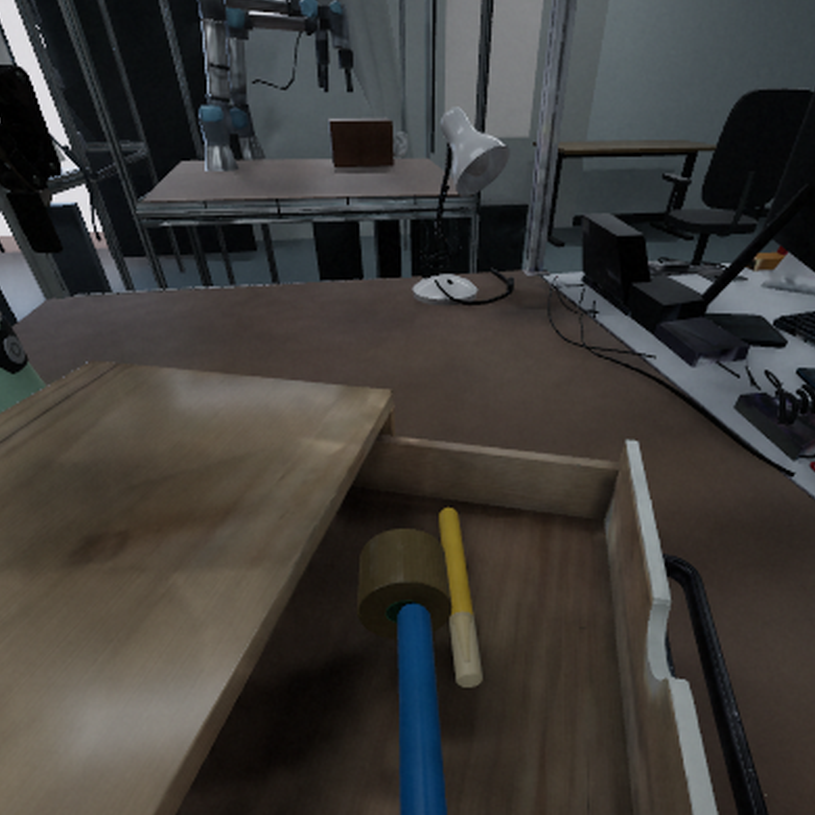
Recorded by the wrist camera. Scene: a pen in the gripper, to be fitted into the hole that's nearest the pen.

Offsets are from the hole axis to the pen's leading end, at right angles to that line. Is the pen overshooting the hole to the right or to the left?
right

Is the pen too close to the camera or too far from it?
Too close

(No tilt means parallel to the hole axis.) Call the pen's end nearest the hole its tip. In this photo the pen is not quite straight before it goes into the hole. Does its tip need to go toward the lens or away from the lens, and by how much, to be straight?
Toward the lens, 8°

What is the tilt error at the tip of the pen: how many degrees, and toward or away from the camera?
8° away from the camera
